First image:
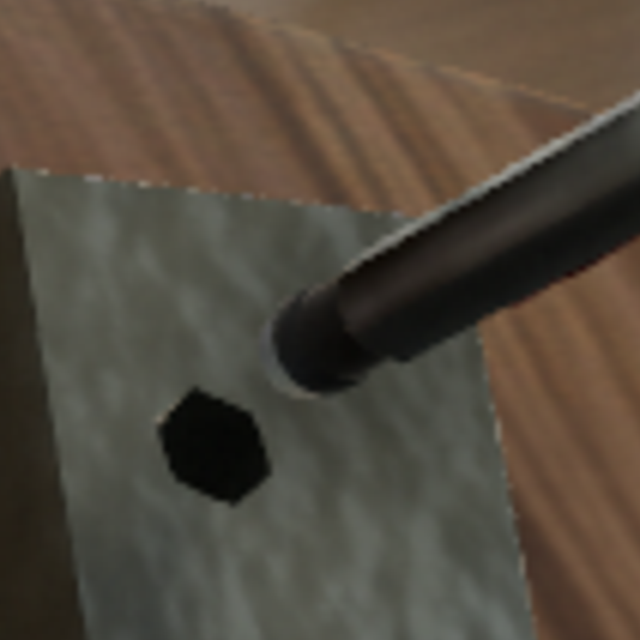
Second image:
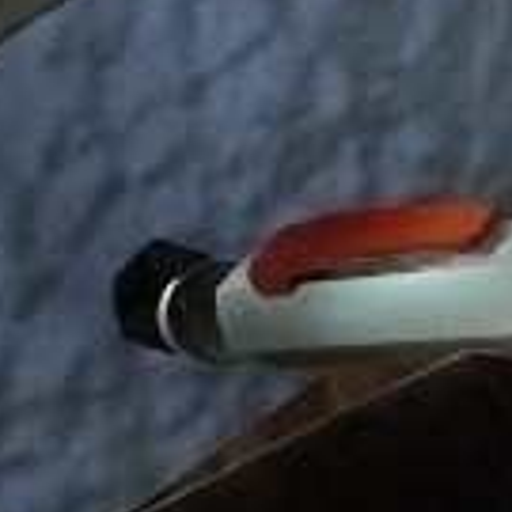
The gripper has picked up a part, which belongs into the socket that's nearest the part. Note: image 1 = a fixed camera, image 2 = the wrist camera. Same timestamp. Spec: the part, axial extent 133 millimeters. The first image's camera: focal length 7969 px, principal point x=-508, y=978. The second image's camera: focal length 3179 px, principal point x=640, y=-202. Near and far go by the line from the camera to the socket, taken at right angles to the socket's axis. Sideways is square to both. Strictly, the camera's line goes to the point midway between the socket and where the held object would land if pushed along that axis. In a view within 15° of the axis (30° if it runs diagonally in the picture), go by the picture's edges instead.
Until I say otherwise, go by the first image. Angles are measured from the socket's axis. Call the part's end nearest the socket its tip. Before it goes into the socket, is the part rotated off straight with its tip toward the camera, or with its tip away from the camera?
It's rotated with its tip away from the camera.
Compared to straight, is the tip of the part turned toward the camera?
No
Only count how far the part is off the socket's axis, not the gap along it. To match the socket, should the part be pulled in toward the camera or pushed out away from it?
Pulled in
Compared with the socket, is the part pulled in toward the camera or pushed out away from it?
Pushed out
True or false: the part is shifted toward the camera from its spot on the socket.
False
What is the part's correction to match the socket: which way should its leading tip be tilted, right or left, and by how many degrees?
Right, 10 degrees
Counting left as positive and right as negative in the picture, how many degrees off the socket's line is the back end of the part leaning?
-10°
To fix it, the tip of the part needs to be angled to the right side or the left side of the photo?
It needs to be angled to the right side.
